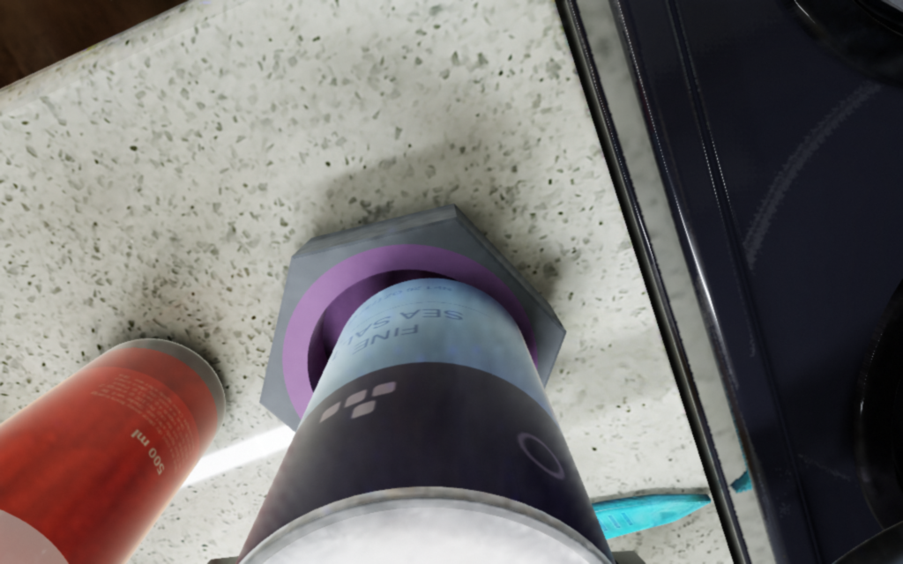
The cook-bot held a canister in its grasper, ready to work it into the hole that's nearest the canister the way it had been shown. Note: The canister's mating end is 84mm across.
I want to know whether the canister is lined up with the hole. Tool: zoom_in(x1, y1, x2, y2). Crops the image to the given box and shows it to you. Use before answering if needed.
zoom_in(220, 60, 710, 550)
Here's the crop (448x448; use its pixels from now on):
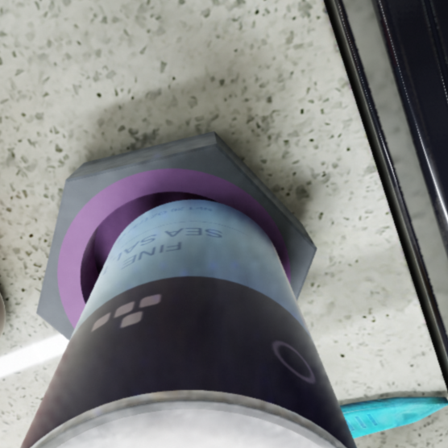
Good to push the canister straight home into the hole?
Not yet. Move the canister 9.1 mm left. Then slide it straight in.
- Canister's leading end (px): (193, 285)
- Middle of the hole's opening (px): (174, 281)
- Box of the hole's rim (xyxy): [80, 191, 267, 362]
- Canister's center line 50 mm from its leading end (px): (193, 344)
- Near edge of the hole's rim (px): (180, 191)
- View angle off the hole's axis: 26 deg
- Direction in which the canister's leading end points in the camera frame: [-0.03, -0.28, 0.96]
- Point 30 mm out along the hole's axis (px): (171, 313)
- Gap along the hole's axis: 1.7 mm
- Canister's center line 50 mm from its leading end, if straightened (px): (192, 344)
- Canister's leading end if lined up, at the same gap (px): (174, 283)
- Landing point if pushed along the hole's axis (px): (193, 283)
